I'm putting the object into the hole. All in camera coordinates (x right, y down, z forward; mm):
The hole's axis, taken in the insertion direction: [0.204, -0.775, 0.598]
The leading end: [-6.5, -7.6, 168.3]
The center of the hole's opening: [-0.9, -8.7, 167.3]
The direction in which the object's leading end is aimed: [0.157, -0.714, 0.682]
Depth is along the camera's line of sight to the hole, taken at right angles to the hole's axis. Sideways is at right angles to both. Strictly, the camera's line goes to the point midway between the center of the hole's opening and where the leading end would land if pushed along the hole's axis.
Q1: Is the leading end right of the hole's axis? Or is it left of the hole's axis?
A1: Left

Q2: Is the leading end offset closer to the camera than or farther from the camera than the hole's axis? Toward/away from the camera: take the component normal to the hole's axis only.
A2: Farther

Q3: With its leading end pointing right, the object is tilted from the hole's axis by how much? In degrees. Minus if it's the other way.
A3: -1

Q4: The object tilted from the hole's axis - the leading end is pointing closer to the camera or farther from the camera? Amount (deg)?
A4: Farther, 6°
